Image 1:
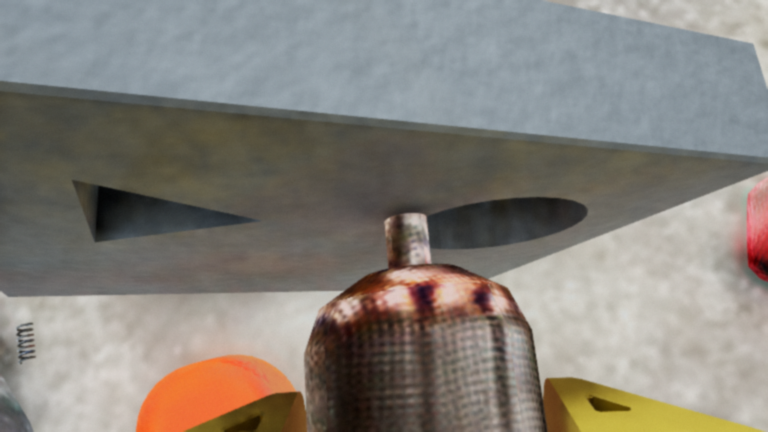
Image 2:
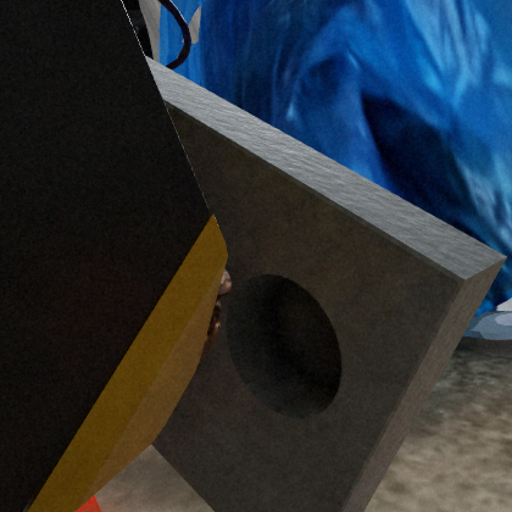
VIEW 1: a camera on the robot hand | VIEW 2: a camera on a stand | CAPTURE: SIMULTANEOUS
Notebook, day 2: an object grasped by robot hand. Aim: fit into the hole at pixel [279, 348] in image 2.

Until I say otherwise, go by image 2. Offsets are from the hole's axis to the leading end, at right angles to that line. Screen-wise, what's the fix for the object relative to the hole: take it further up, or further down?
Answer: Take it further down on the screen.
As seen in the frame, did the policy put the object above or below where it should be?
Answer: Above
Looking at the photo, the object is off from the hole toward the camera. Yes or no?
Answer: No
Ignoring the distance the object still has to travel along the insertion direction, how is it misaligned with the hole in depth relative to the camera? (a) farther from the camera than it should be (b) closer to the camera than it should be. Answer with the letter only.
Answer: a
